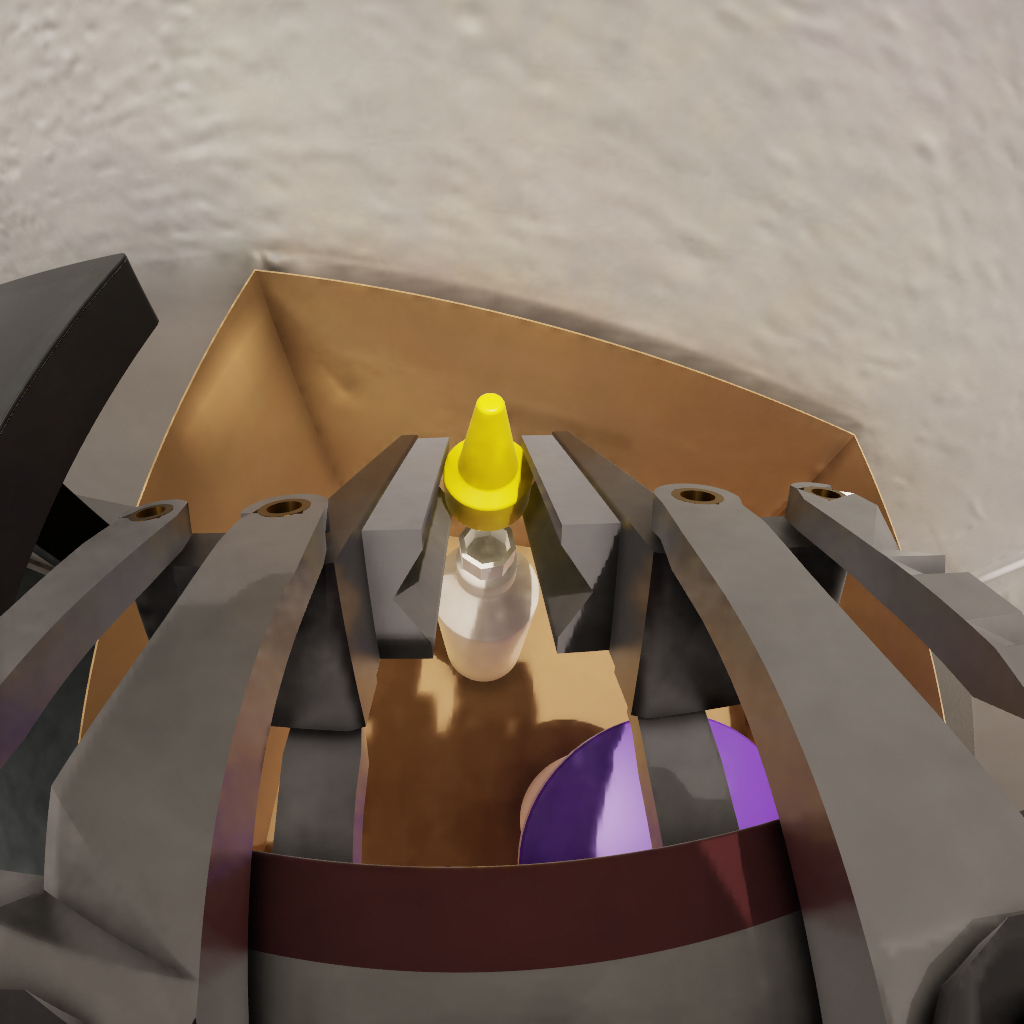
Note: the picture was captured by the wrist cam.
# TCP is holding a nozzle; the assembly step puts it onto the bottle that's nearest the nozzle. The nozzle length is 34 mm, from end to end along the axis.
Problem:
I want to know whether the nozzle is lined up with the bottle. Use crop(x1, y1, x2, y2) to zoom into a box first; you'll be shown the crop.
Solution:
crop(360, 320, 610, 570)
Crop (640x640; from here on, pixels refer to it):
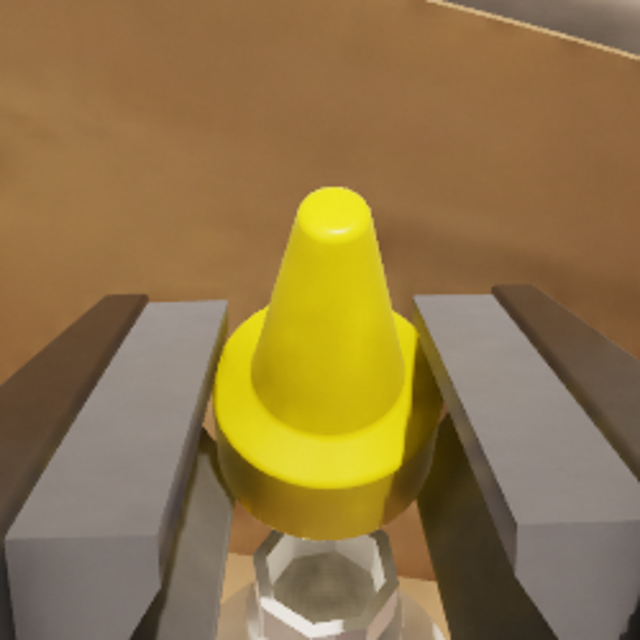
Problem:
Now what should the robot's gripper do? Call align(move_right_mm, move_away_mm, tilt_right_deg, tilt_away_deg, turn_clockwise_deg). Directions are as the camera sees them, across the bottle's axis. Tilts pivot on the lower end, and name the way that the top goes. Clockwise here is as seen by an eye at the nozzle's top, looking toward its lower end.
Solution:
align(0.4, -4.4, 0, 0, 0)
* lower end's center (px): [325, 448]
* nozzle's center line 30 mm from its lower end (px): [333, 244]
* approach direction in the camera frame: [-0.06, 0.47, 0.88]
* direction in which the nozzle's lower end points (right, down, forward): [-0.06, 0.47, 0.88]
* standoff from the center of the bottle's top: 0.0175 m
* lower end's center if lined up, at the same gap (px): [328, 489]
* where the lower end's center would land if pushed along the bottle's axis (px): [323, 532]
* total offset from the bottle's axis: 0.0044 m
